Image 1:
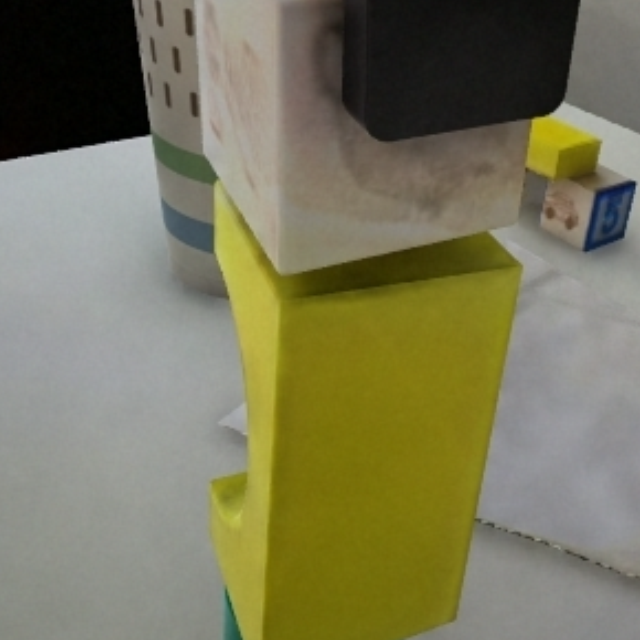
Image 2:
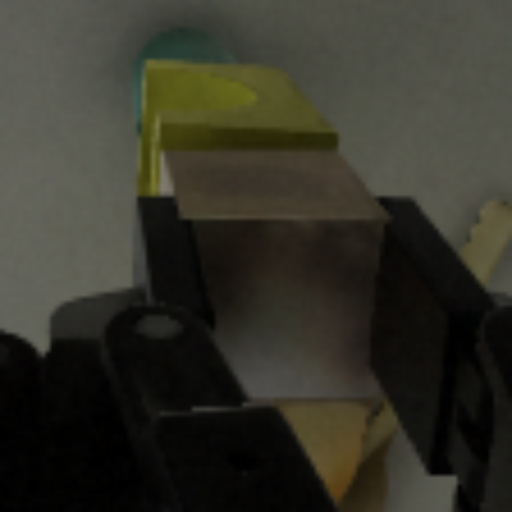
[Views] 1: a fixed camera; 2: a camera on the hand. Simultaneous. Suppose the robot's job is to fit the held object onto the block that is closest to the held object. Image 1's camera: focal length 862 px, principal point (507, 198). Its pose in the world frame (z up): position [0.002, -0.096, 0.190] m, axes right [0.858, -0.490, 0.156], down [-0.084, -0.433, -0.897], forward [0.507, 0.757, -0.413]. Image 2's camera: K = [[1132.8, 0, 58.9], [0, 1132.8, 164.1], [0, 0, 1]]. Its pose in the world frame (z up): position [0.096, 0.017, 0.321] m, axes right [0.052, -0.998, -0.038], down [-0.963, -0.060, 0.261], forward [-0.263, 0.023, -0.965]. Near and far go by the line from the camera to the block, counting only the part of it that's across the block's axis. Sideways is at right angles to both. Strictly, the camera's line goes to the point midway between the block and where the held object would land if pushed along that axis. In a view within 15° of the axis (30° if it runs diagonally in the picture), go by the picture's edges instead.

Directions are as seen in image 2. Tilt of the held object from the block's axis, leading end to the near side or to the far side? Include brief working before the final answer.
Leading end at (244, 232)
20 mm back along its center line: (268, 285)
If it were straight, that would be at (261, 276)
The difference has a component of 11.5 px to the far side
At about 6.46 px/mm, that's 11.5 / 6.46 = 1.8 mm
Its tail end leans asin(1.8 / 20) = 5° that way, so its leading end points to the near side
So: Near side
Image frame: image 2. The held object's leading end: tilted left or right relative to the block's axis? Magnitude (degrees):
Left, 1 degree
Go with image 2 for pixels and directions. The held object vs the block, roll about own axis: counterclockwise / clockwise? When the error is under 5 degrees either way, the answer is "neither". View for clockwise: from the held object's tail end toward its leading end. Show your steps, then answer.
Across its leading end, its midline runs from (157, 232) to (332, 231)
Matched to the block, that would run from (157, 228) to (331, 235)
So it's rolled about 3° counterclockwise
So: neither
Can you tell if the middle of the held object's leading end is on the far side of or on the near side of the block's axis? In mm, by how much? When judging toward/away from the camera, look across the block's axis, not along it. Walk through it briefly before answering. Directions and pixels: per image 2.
Image 2: leading end at (244, 232), block at (240, 214)
Image 1: leading end at (356, 189), block at (364, 221)
Let g be the gap along the axis, d the offset away from image 2's camera, and s the offset to the right in image 2
s ≈ -0.4 mm
In image 2 it looks 3.0 mm out along the axis: 0.32 g + 0.95 d = 3.0
In image 1 it looks 3.7 mm out along the axis: 0.89 g - 0.34 d - 0.3 s = 3.7
Solving: g = 4.6 mm, d = 1.6 mm
So: Far side, 1.6 mm
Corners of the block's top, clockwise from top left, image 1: (212, 179), (423, 164), (527, 265), (279, 301)
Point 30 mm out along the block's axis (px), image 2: (265, 279)
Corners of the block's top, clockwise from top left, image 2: (157, 121), (340, 132), (320, 302), (144, 291)
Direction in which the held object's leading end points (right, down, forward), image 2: [-0.02, -0.33, 0.94]
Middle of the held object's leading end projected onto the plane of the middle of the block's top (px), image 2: (241, 223)
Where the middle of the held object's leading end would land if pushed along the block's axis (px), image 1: (353, 223)
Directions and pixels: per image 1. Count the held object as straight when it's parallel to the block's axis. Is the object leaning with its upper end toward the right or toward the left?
Its upper end is leaning toward the left.
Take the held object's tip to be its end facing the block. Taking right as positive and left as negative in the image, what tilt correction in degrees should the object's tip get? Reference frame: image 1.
-2°
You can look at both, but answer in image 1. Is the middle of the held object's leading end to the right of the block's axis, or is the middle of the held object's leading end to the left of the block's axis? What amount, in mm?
Left, 1.3 mm
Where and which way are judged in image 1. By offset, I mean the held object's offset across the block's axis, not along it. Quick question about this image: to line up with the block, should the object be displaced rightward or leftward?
It should be displaced rightward.
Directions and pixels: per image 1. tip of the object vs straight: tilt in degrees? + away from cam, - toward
+5°
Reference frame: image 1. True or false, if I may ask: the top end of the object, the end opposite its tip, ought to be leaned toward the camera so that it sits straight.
False
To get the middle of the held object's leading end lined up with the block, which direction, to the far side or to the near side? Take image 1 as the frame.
Far side
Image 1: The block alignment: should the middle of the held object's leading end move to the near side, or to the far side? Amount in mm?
Far side, 0.9 mm
